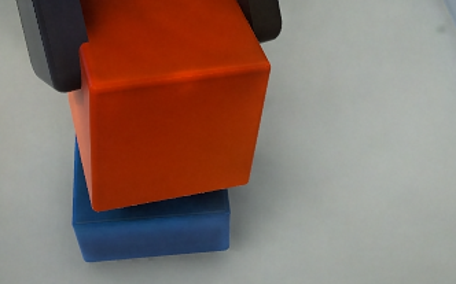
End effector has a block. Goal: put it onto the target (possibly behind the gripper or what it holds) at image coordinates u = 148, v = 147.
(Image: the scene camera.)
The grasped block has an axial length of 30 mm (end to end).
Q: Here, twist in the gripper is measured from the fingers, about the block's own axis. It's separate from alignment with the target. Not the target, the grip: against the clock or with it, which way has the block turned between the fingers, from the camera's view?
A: with
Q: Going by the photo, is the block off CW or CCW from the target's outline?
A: It's off 11° CCW.
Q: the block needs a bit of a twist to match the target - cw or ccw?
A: cw
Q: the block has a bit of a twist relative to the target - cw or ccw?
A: ccw
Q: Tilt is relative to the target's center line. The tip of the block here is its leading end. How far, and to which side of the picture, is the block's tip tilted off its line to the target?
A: 7° to the left
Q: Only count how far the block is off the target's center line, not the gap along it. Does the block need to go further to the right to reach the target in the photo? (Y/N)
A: N
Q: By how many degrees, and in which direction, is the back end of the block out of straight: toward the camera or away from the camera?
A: 7°, away from the camera
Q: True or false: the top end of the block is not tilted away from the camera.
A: False
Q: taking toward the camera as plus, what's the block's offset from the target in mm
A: +2.9 mm
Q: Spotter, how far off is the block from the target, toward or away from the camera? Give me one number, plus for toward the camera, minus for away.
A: +2.9 mm
